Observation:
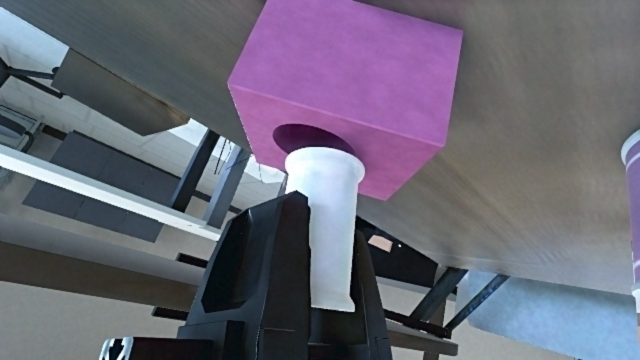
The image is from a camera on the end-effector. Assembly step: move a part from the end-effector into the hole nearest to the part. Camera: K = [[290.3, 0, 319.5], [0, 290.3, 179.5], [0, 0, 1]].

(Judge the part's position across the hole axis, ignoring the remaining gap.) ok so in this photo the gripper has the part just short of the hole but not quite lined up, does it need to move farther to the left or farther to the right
farther to the left

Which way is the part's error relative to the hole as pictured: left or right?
Right

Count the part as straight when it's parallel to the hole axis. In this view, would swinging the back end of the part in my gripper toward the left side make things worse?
No

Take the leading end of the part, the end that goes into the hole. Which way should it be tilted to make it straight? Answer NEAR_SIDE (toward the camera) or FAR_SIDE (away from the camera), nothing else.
NEAR_SIDE

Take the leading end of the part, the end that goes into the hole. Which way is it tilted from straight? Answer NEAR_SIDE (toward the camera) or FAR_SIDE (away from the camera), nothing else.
FAR_SIDE
